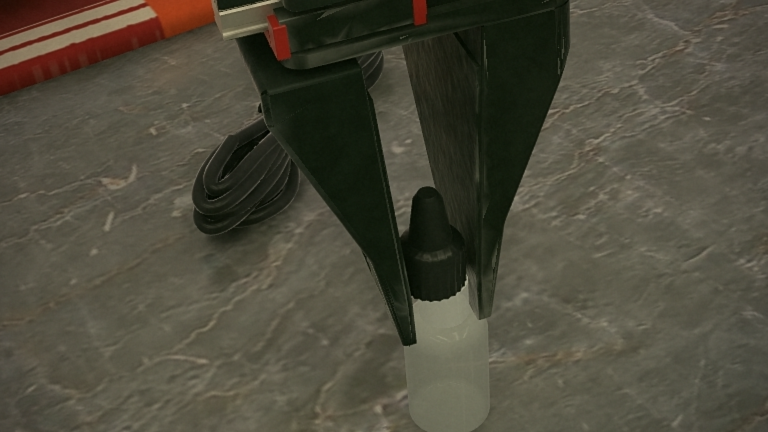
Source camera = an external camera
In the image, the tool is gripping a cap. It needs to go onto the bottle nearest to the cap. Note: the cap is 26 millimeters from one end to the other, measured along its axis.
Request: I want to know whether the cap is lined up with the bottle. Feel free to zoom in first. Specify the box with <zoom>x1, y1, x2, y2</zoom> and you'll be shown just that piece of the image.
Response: <zoom>350, 170, 510, 330</zoom>
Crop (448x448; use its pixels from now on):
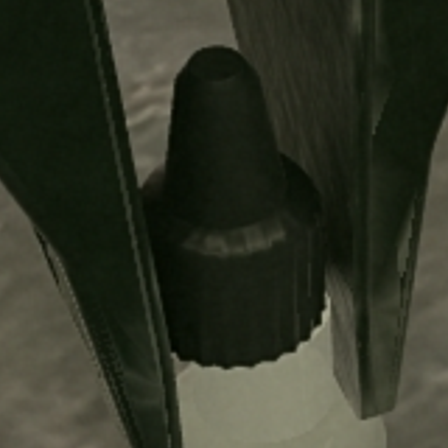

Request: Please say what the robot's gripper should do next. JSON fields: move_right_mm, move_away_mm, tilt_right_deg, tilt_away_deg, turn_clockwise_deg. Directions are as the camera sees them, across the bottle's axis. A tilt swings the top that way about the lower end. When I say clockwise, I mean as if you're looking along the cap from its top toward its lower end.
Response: {"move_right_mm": 2.1, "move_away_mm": 0.6, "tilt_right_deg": 1, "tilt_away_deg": -1, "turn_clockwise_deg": 0}
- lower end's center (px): [233, 307]
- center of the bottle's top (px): [259, 308]
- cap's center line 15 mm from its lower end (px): [223, 166]
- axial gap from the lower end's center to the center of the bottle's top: 1 mm
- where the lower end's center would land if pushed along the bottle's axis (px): [233, 314]
